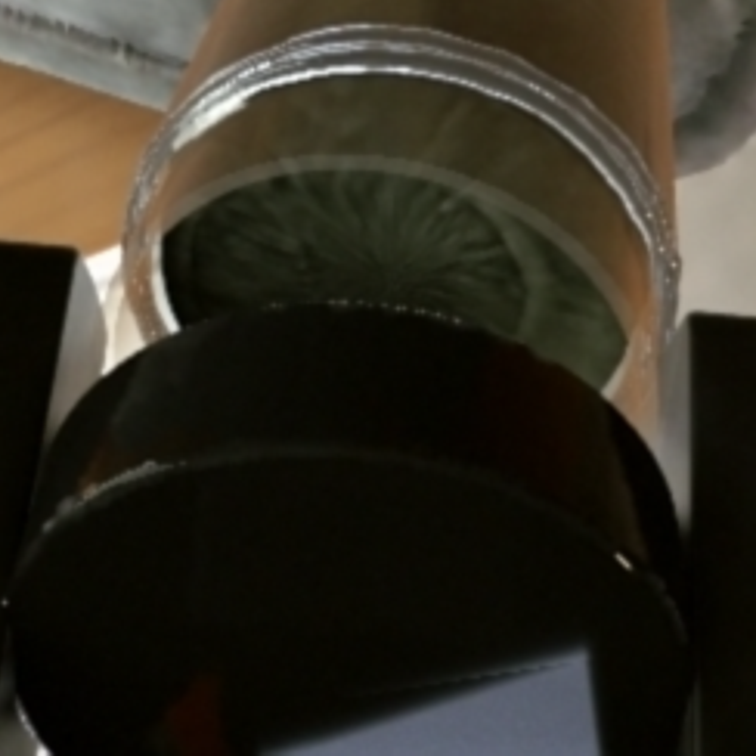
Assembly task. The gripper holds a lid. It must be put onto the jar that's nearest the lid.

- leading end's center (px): (354, 540)
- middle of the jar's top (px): (370, 393)
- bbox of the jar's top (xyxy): [97, 153, 659, 599]
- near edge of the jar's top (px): (418, 158)
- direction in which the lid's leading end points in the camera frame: [0.08, -0.52, 0.85]
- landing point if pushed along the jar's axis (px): (365, 487)
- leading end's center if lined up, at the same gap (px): (359, 444)

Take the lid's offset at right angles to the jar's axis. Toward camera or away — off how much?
8.9 mm away from the camera.

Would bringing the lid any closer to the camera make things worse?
No

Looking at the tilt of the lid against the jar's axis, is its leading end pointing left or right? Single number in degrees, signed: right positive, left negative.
-5

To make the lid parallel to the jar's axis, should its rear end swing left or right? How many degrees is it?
left, 5 deg

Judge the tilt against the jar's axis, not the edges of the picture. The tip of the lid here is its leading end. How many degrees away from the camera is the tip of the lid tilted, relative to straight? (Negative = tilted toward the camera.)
-3°

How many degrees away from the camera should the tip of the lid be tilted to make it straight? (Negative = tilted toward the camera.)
3°
